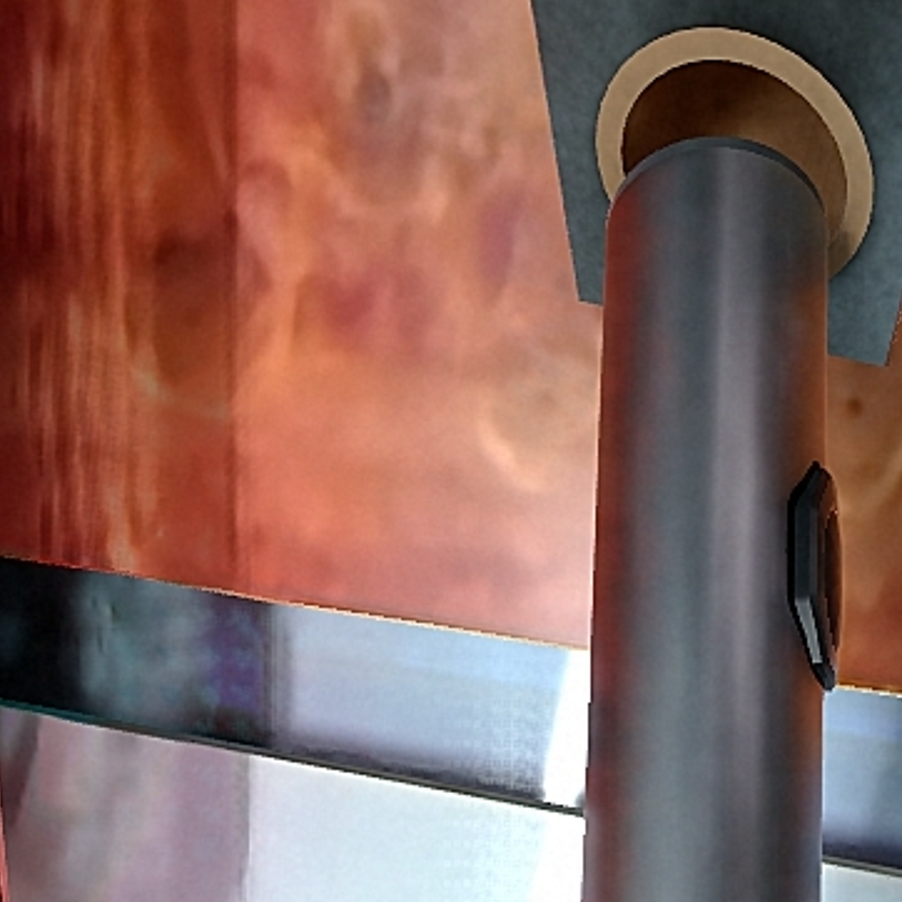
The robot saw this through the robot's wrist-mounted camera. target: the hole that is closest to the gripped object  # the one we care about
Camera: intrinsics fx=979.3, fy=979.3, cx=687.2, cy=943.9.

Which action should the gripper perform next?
Swing the gripped object's back end 13° left, pivoting on its leading end. Then guide it straight in.
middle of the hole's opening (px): x=733, y=183
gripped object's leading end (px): x=716, y=236
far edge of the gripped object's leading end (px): x=693, y=316
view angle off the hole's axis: 44°
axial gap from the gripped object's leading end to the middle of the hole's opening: 7.1 mm
